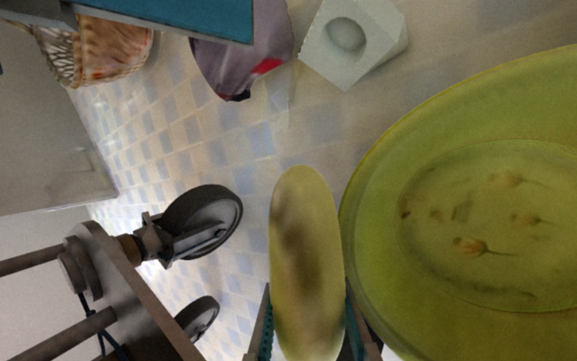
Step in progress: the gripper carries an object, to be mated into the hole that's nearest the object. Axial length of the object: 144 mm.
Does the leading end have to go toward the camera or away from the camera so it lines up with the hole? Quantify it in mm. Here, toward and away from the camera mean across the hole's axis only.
toward, 0.7 mm
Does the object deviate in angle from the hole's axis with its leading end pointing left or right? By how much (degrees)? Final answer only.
left, 22°
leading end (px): (299, 165)
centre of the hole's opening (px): (342, 43)
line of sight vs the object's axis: 70°
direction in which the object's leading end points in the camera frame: [-0.08, -0.98, 0.20]
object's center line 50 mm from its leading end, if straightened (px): (278, 224)
